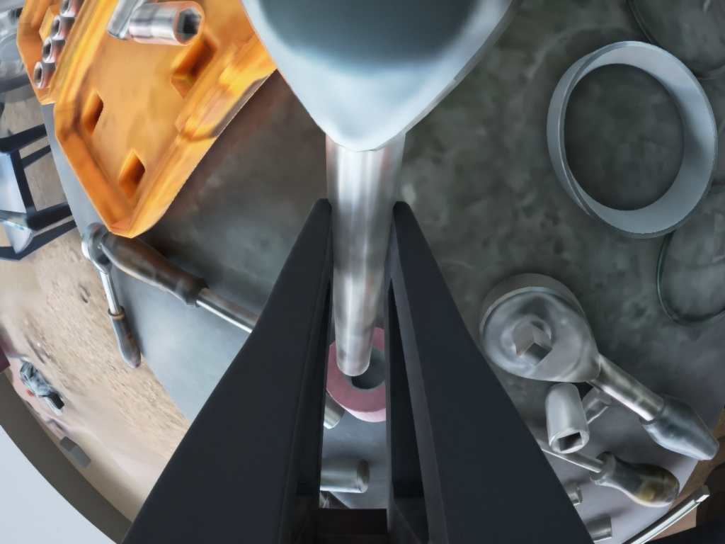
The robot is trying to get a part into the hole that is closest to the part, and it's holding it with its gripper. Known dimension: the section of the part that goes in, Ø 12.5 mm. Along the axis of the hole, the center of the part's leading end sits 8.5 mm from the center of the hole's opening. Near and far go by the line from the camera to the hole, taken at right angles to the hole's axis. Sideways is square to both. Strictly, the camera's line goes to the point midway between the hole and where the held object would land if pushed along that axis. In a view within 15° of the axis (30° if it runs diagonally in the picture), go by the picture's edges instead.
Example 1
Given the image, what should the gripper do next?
Swing the part's rear end 12° left and 3° closer to the camera, pivoting on its leading end. Move the part 3.8 mm right. Then slide it straight in.
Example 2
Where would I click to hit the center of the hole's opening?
(366, 367)
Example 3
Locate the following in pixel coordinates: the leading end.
(353, 362)
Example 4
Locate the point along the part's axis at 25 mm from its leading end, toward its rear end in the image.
(354, 332)
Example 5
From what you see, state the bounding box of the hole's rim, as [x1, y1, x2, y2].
[344, 347, 388, 389]
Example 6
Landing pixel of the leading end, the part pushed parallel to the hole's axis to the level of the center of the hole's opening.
(356, 367)
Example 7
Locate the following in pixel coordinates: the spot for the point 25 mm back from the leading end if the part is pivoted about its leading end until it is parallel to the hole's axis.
(341, 341)
